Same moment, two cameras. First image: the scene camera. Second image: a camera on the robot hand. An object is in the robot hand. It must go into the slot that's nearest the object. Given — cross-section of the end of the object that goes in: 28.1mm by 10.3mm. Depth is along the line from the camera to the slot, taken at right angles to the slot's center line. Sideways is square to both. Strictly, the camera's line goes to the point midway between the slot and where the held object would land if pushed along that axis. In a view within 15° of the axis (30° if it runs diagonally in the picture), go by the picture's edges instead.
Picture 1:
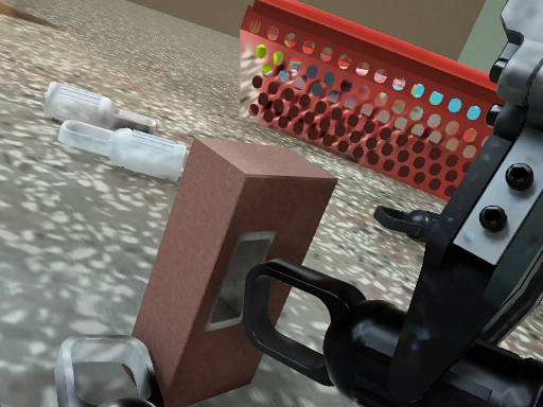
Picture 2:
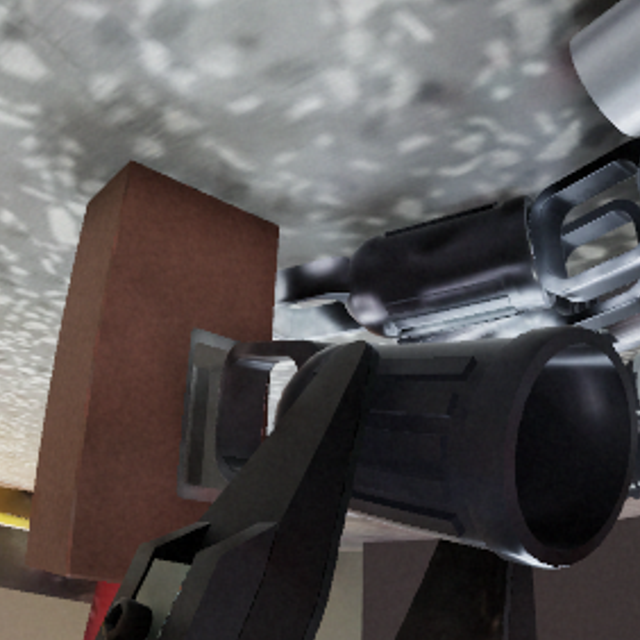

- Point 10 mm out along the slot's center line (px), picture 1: (259, 299)
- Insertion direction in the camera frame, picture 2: [-0.67, 0.40, 0.63]
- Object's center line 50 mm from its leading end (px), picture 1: (397, 363)
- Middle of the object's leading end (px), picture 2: (237, 410)
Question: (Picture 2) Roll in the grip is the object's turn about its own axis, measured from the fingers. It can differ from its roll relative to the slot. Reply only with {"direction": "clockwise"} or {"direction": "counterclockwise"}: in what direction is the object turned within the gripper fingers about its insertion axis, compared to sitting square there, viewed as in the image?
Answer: {"direction": "counterclockwise"}
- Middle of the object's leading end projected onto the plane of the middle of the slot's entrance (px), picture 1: (238, 282)
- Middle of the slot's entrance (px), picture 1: (239, 281)
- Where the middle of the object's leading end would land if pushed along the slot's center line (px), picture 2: (217, 415)
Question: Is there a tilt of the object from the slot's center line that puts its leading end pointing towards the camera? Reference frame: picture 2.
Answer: No
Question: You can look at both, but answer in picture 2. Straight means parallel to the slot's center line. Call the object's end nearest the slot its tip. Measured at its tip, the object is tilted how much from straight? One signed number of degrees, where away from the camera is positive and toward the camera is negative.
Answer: +10°
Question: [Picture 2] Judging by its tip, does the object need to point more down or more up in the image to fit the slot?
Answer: down
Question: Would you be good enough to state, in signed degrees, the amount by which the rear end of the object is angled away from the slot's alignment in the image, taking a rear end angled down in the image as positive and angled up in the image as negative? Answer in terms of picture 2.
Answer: +12°
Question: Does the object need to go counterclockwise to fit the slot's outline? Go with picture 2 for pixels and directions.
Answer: No
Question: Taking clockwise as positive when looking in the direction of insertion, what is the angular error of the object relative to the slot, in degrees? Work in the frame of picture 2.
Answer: -7°
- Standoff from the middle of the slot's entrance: 7.6 mm
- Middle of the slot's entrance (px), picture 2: (216, 417)
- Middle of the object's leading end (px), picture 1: (253, 296)
